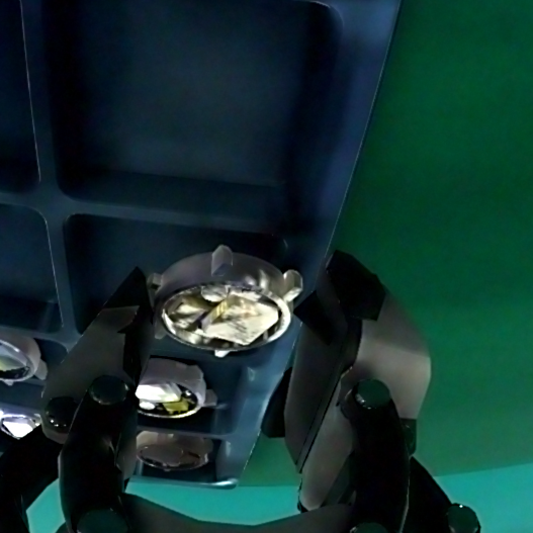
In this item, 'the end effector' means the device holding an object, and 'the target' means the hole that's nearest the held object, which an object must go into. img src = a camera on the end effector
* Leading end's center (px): (223, 289)
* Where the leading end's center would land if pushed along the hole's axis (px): (225, 262)
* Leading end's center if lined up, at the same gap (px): (167, 321)
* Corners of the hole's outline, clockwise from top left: (61, 211), (291, 237), (256, 358), (78, 337)
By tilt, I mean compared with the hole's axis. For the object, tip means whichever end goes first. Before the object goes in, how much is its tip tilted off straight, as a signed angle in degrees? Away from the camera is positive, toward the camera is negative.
-5°
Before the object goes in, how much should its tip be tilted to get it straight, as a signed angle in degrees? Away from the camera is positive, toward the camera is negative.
+5°
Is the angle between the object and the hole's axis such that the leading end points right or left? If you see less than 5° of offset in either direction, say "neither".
neither
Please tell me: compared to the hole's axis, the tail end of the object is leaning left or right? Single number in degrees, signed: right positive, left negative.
1
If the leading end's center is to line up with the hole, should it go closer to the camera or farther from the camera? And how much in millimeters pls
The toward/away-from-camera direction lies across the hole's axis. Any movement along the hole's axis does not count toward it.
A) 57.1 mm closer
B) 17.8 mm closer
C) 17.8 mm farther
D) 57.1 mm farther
C
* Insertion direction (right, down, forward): [0.10, -0.63, 0.77]
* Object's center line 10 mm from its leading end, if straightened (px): (222, 318)
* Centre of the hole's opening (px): (170, 295)
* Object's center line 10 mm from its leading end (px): (222, 320)
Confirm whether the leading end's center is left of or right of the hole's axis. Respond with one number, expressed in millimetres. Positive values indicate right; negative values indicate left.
15.1
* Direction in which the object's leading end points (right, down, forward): [0.08, -0.70, 0.71]
